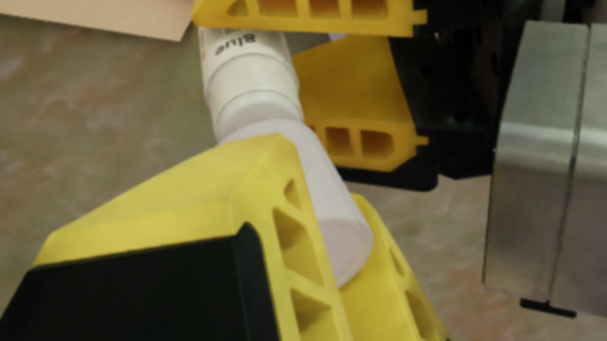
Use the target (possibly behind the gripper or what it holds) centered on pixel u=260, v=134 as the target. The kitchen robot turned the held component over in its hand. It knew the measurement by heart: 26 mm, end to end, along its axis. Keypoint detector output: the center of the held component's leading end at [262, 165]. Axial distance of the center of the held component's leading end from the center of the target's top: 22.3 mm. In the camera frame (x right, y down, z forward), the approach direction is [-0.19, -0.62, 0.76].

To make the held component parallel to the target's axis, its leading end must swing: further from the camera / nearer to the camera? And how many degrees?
Further, 8.2°
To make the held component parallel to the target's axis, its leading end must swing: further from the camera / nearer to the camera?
Further
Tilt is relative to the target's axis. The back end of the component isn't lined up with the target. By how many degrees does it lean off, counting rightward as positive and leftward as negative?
+10.9°
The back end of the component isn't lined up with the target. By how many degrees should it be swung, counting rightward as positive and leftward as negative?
-10.9°
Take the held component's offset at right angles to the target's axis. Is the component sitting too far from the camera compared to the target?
No
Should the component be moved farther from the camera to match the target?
Yes
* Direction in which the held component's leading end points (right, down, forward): [-0.38, -0.67, 0.63]
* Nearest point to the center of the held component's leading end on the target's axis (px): [272, 196]
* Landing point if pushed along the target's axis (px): [251, 104]
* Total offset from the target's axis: 9.2 mm
